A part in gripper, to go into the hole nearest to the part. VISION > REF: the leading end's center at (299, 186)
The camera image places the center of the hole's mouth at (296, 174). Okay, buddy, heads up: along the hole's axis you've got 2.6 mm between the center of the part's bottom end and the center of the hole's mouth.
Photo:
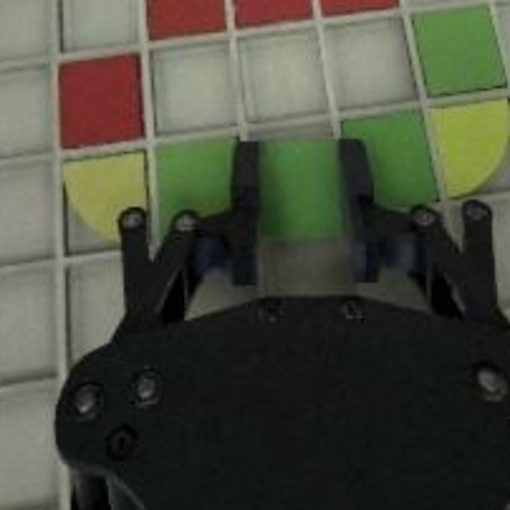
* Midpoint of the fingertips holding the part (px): (299, 170)
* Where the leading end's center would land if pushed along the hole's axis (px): (298, 184)

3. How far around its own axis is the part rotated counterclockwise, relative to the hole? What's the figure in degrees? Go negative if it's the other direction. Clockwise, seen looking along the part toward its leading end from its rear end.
-7

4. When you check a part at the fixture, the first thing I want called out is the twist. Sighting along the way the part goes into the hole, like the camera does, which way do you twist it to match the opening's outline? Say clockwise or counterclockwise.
counterclockwise

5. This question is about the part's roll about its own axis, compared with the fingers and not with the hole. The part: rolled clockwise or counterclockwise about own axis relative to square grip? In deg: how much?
0 degrees

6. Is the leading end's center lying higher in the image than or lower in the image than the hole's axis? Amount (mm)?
3.0 mm lower

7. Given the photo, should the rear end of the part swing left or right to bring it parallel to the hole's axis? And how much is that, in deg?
Can't tell exactly from this view: probably between 31 degrees left and 5 degrees right. A closer look or another angle would help.

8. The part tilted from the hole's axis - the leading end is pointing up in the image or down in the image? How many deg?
Unclear from this view: somewhere between 19 degrees up and 17 degrees down. I'd look again from closer, or from another side.
